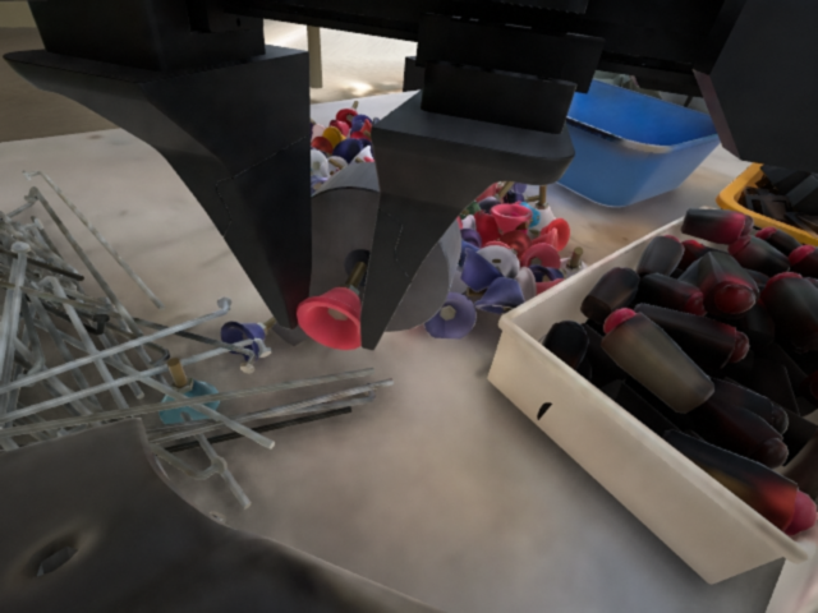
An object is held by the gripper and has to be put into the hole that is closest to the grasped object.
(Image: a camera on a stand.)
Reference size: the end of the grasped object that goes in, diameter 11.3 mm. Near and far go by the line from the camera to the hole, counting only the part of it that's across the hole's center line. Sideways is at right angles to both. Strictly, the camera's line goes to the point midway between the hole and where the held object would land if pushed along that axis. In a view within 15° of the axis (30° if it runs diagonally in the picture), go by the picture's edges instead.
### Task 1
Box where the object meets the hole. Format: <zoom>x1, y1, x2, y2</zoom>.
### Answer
<zoom>260, 190, 430, 360</zoom>
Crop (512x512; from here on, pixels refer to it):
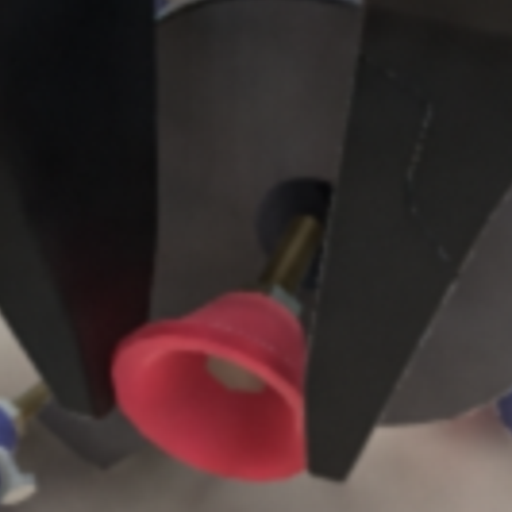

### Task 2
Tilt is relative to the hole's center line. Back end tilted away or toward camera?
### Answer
away

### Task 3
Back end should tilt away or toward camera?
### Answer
toward

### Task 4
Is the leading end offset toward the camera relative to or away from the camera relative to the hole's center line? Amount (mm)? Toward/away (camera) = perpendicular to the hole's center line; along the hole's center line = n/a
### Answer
Toward, 4.4 mm

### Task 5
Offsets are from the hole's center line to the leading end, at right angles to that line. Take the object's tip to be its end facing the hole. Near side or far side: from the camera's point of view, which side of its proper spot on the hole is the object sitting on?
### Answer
Near side

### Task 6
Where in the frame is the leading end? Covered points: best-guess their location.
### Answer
[306, 228]

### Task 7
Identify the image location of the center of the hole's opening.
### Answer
[320, 238]

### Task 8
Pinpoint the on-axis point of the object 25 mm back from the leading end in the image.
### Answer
[227, 389]

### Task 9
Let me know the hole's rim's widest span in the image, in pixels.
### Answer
142 px

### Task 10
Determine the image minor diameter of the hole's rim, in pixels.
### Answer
106 px

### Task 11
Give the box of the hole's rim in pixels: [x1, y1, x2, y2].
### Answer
[255, 178, 387, 294]

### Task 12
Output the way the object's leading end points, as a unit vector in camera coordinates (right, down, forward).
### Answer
[0.25, -0.72, 0.65]

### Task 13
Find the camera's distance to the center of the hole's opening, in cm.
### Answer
14.8 cm

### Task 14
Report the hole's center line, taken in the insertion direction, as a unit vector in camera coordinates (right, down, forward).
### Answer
[0.26, -0.63, 0.73]

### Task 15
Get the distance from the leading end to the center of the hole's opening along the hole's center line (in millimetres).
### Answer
4.9 mm

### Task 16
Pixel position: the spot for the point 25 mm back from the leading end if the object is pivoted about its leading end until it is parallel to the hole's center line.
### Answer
[219, 366]

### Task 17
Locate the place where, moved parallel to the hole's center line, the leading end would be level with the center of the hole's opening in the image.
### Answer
[321, 205]
